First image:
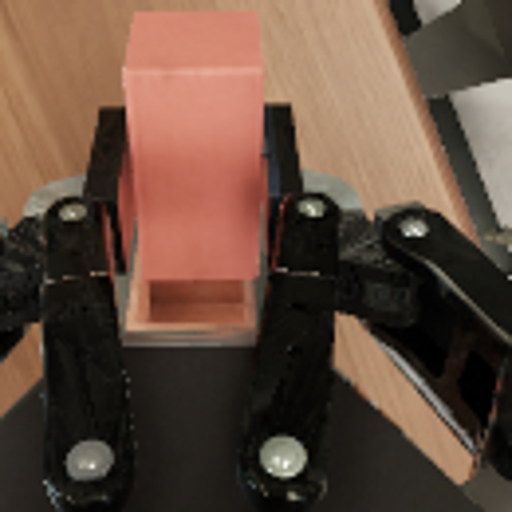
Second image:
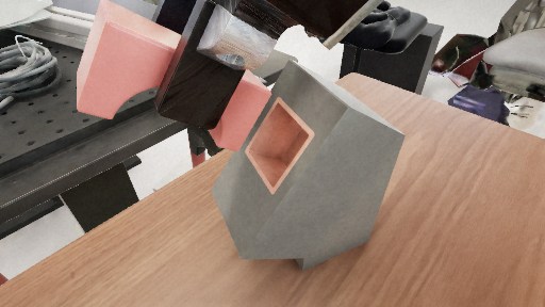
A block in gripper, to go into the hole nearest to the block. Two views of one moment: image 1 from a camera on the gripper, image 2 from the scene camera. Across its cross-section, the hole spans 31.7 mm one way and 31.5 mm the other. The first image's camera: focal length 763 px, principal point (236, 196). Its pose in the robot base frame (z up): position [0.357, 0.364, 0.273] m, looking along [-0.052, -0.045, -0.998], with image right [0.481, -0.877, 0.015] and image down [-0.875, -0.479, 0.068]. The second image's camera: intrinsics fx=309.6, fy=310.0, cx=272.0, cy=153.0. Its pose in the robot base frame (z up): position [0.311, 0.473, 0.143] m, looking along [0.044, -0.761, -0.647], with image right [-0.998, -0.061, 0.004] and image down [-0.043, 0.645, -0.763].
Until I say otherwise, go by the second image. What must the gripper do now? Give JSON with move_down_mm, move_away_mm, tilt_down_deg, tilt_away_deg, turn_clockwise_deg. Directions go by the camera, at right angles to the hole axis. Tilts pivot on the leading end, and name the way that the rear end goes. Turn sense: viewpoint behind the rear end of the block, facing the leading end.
{"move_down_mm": 11.0, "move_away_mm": 0.9, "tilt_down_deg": 0, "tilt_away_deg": 0, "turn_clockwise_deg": 1}
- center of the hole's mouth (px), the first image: (192, 283)
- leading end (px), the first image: (200, 243)
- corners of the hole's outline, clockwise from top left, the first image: (144, 248), (244, 247), (246, 323), (134, 323)
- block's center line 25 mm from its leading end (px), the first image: (198, 167)
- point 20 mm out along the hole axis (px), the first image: (190, 232)
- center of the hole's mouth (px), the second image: (275, 143)
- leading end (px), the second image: (242, 107)
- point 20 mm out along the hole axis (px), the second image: (243, 134)
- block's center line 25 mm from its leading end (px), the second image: (190, 88)
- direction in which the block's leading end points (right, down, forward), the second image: [0.75, 0.20, 0.64]
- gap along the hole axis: 25.4 mm
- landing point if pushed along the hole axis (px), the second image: (283, 122)
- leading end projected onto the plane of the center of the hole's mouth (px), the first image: (202, 309)
